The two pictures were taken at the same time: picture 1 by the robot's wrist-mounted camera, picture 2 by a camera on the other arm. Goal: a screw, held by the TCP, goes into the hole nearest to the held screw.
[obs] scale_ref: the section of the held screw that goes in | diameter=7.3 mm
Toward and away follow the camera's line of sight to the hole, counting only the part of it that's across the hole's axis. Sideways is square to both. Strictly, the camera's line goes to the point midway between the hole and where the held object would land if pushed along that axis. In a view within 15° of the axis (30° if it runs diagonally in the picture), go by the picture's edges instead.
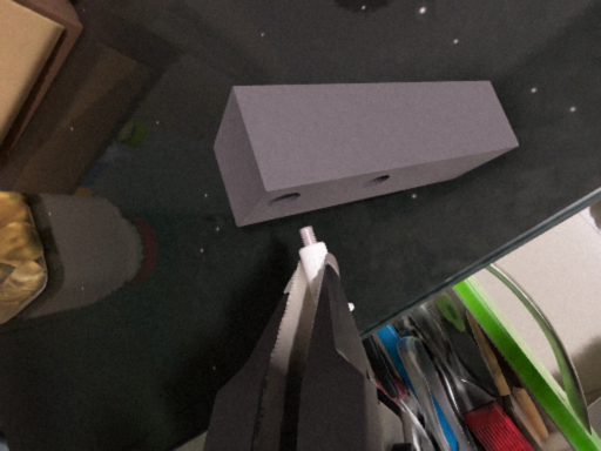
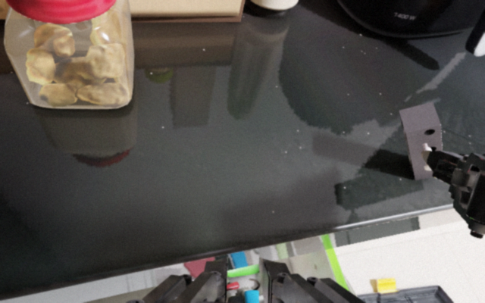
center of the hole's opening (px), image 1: (283,199)
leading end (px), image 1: (305,227)
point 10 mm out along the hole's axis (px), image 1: (296,238)
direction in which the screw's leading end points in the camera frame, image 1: [-0.31, -0.94, 0.14]
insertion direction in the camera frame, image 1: [-0.31, -0.94, 0.16]
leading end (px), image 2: (424,144)
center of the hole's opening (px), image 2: (429,132)
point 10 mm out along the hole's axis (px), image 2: (432,141)
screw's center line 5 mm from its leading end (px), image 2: (426,149)
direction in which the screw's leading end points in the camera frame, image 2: [0.04, -0.84, 0.55]
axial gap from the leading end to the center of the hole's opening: 6.8 mm
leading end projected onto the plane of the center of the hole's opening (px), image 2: (422,137)
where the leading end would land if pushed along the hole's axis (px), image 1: (297,203)

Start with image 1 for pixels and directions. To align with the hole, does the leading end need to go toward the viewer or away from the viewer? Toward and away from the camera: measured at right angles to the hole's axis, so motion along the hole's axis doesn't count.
toward

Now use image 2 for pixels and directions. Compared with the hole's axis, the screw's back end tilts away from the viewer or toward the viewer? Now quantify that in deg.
away, 0.1 degrees
